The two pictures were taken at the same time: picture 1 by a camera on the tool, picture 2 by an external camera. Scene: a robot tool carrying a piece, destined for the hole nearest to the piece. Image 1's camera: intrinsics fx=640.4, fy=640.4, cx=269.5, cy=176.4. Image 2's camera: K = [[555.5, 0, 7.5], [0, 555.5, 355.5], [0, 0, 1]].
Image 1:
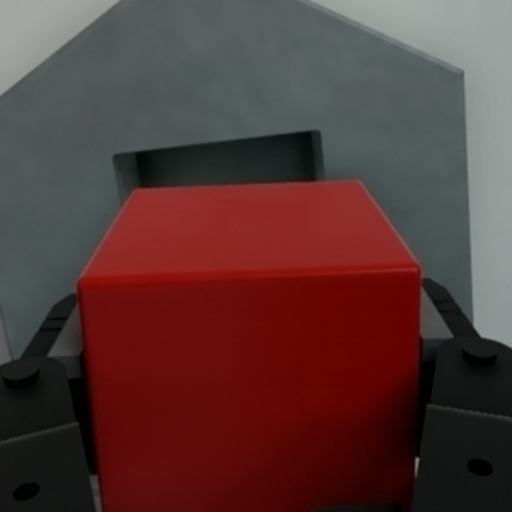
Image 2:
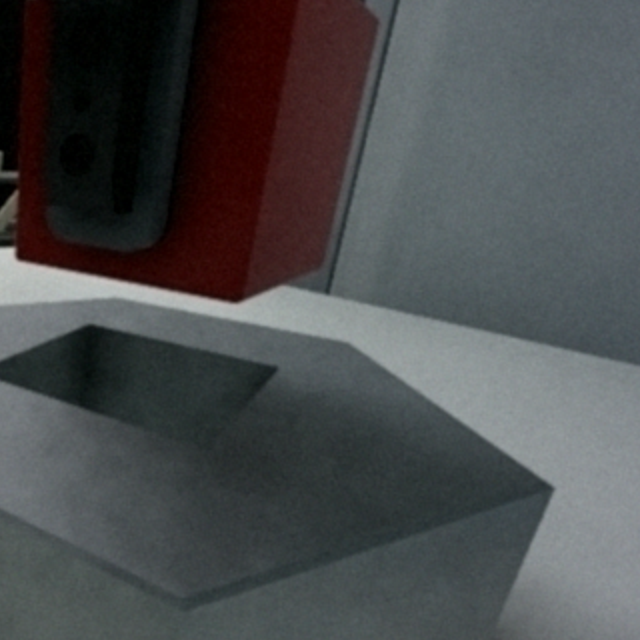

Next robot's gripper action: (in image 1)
Roll the piece 4.9° counterclockwise, as seen from its tail end. Shift the piece 5.6 mm left and 3.0 mm to the near side. Then push it straight in.
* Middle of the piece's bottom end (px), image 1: (251, 289)
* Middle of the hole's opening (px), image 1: (229, 239)
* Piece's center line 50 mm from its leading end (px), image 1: (256, 425)
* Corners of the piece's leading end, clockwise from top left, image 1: (132, 187), (361, 178), (360, 381), (149, 391)
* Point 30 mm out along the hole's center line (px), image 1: (226, 287)
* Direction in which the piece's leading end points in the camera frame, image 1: [-0.04, -0.25, 0.97]
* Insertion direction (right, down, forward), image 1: [-0.04, -0.25, 0.97]
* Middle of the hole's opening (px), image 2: (132, 369)
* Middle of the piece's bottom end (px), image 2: (170, 266)
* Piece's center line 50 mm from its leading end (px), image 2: (206, 6)
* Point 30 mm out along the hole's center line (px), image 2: (148, 240)
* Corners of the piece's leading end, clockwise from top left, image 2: (11, 261), (130, 242), (323, 270), (239, 306)
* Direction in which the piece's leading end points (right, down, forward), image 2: [-0.04, 0.94, 0.34]
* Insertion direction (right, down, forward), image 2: [-0.04, 0.94, 0.34]
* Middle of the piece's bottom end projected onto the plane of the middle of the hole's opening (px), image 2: (156, 367)
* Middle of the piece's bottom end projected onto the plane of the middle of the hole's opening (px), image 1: (250, 250)
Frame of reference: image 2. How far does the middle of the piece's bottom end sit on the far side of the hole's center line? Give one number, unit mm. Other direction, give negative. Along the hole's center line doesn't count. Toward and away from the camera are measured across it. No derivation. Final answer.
3.3
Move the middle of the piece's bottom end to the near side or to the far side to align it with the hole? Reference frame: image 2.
Near side
